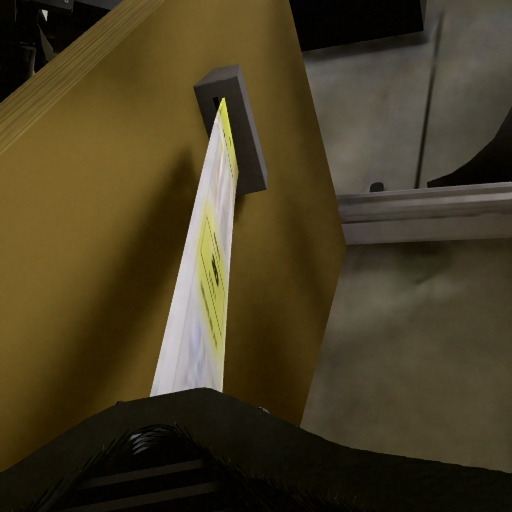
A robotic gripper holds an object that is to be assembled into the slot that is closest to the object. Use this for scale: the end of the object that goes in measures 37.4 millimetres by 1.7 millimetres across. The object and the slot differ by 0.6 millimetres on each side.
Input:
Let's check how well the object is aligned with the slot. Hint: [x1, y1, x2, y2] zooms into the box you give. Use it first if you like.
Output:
[60, 10, 370, 320]
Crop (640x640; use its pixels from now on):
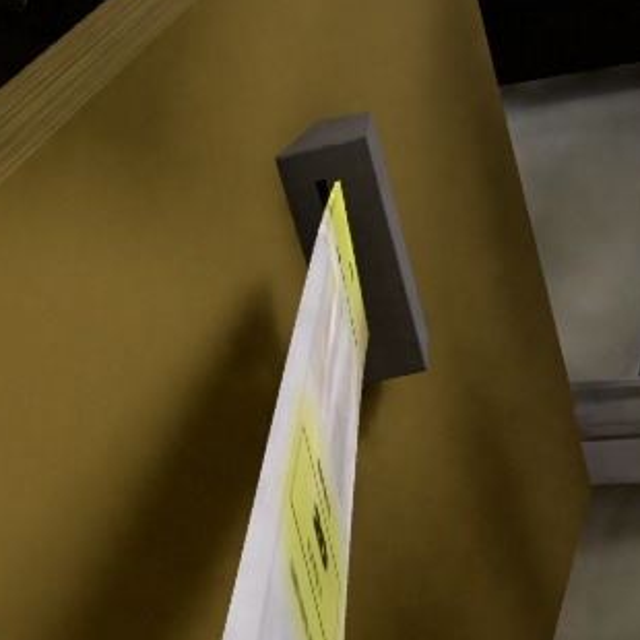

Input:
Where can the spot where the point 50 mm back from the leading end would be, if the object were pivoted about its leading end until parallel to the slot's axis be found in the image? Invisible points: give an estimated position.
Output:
[337, 349]

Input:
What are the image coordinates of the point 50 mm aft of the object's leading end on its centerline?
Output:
[344, 323]

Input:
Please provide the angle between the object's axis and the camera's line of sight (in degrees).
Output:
14°

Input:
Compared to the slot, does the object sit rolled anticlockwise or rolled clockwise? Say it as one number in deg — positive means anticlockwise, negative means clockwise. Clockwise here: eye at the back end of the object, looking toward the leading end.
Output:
-4

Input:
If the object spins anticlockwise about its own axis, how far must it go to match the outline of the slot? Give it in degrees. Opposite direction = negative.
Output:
4

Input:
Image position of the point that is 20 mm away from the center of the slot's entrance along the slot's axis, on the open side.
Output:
[335, 282]

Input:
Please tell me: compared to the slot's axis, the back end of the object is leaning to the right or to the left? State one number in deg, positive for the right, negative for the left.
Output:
1

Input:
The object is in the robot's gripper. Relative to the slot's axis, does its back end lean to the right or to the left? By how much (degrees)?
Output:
Right, 1°

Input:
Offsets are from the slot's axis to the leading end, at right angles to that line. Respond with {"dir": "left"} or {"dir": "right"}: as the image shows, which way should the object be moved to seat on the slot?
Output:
{"dir": "left"}

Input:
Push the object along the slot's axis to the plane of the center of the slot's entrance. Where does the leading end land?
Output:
[357, 230]

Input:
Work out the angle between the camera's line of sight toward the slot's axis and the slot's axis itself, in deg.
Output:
21°

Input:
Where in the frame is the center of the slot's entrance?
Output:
[341, 253]

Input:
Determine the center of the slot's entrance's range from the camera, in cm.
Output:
32.0 cm

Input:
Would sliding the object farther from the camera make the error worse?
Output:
No

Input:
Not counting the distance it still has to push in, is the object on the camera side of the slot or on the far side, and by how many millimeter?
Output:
On the camera side, 6.8 mm.

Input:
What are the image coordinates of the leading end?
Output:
[352, 260]

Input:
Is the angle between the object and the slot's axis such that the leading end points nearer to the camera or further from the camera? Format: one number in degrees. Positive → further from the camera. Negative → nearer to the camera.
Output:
7

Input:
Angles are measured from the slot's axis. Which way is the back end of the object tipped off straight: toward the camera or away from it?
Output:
The back end is tipped toward the camera.
